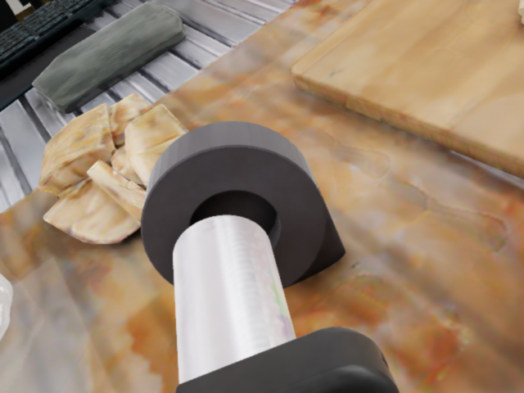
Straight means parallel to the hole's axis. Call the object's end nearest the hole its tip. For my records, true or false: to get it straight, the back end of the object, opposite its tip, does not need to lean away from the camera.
True
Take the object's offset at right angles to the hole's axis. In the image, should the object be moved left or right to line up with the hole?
Right
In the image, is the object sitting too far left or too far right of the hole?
Left
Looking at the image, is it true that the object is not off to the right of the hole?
Yes
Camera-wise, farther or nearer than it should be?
Nearer
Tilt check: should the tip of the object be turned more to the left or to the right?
right
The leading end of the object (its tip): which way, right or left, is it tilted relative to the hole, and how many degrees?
Left, 4°
